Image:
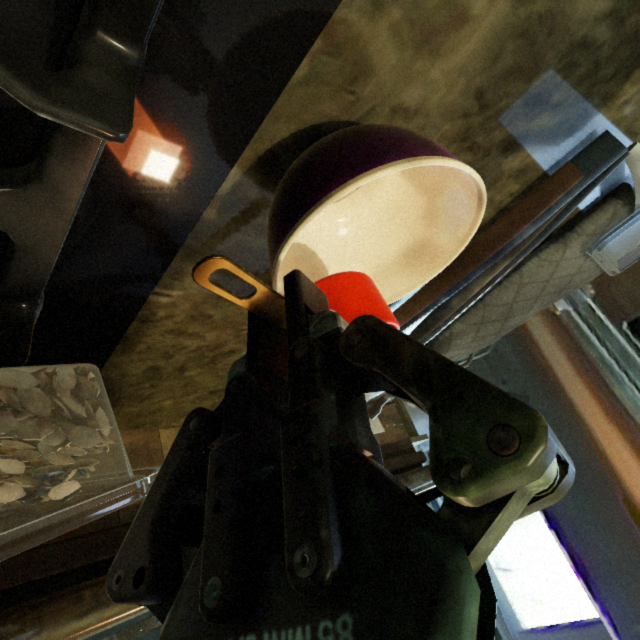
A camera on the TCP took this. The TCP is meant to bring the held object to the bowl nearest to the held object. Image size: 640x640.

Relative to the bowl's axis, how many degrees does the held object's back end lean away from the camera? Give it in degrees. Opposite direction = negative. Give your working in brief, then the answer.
Leading end at (326, 299)
10 mm back along its center line: (333, 315)
If it were straight, that would be at (332, 315)
The difference has a component of 0.4 px further from the camera
At about 0.87 px/mm, that's 0.4 / 0.87 = 0.5 mm
Its back end leans asin(0.5 / 10) = 3° that way, so its leading end points nearer to the camera
Answer: 3
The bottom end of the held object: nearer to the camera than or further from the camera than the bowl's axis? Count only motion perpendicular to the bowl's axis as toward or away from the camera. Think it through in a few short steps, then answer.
Leading end at (326, 299), bowl at (381, 257)
Gap along the axis ≈ 3.7 mm
Pushed straight in, it lands at (323, 294)
Its miss has a component of 7.0 px further from the camera
Scale that way ≈ 0.97 px/mm
Offset = 7.0 / 0.97 = 7.2 mm
Answer: further
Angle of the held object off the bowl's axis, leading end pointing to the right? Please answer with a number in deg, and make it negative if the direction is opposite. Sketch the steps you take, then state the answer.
Leading end at (326, 299)
10 mm back along its center line: (333, 315)
If it were straight, that would be at (332, 315)
The difference has a component of 0.8 px to the right
At about 1.94 px/mm, that's 0.8 / 1.94 = 0.4 mm
Its back end leans asin(0.4 / 10) = 2° that way, so its leading end points to the left
Answer: -2
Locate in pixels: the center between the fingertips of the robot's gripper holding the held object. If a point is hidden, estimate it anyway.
(289, 297)
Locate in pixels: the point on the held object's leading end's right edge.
(368, 276)
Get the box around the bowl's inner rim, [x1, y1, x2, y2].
[278, 166, 482, 318]
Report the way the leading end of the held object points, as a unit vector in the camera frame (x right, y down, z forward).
[-0.40, -0.82, 0.41]
